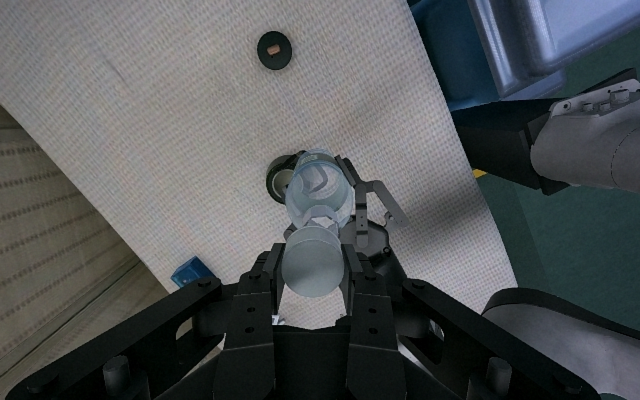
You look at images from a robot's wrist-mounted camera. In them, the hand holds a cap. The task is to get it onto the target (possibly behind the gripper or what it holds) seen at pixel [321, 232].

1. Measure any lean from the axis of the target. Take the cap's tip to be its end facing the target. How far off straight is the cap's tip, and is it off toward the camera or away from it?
7°, away from the camera
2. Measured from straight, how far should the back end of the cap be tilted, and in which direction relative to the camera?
7°, away from the camera
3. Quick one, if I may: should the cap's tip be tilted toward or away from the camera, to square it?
Toward
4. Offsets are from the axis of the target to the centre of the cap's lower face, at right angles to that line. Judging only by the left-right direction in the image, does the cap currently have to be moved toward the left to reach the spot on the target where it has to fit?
No
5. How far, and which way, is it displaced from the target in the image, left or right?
5.4 mm left
